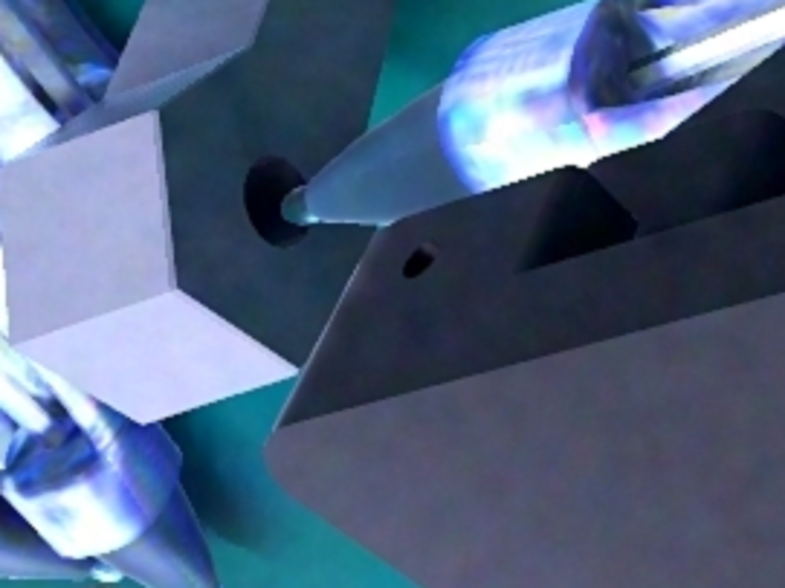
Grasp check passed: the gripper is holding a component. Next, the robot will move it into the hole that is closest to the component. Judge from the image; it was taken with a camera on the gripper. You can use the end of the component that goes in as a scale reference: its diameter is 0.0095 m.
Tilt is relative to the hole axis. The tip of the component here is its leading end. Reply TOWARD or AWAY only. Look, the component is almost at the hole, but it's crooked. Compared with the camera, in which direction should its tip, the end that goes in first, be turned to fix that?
TOWARD
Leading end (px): (289, 211)
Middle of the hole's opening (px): (278, 201)
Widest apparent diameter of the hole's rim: 95 px
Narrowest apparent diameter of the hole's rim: 66 px
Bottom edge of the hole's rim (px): (292, 247)
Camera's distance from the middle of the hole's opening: 23.5 cm

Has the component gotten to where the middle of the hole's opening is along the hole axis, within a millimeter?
Yes
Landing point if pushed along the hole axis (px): (282, 213)
